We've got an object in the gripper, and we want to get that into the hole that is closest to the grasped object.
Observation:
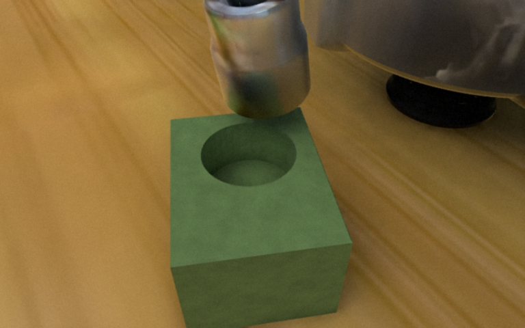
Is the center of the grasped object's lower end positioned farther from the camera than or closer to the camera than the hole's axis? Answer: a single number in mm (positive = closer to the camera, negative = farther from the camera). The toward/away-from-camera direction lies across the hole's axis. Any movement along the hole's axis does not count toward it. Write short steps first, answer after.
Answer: Bottom at [266, 89], hole at [248, 152]
Gap along the axis ≈ 12.1 mm
Pushed straight in, it lands at [266, 117]
Its miss has a component of 33.9 px farther from the camera
Scale that way ≈ 1.79 px/mm
Offset = 33.9 / 1.79 = 18.9 mm
Final answer: -18.9
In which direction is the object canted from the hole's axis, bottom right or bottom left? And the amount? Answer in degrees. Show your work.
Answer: Bottom at [266, 89]
30 mm back along its center line: [252, 9]
If it were straight, that would be at [267, 4]
The difference has a component of 14.8 px left
At about 3.37 px/mm, that's 14.8 / 3.37 = 4.4 mm
Its rear end leans asin(4.4 / 30) = 8° that way, so its bottom points right
Final answer: right, 8 degrees
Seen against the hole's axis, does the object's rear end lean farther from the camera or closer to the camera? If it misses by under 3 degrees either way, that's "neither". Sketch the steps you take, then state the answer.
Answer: If it were straight, the object would be seen about 57° from end-on
It's seen about 52° from end-on
Its rear end leans 57 - 52 = 5° closer to the camera, so its bottom points farther from the camera
Final answer: closer
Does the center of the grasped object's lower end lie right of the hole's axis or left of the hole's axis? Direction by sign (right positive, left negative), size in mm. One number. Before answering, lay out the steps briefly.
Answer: Bottom at [266, 89], hole at [248, 152]
Gap along the axis ≈ 12.1 mm
Pushed straight in, it lands at [266, 117]
Its miss has a component of 18.3 px right
Scale that way ≈ 2.85 px/mm
Offset = 18.3 / 2.85 = 6.4 mm
Final answer: +6.4
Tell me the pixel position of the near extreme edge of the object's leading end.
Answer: [268, 119]
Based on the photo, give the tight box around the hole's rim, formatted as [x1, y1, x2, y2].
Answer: [201, 122, 296, 186]
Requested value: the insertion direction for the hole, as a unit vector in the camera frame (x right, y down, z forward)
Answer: [0.00, 0.73, 0.68]
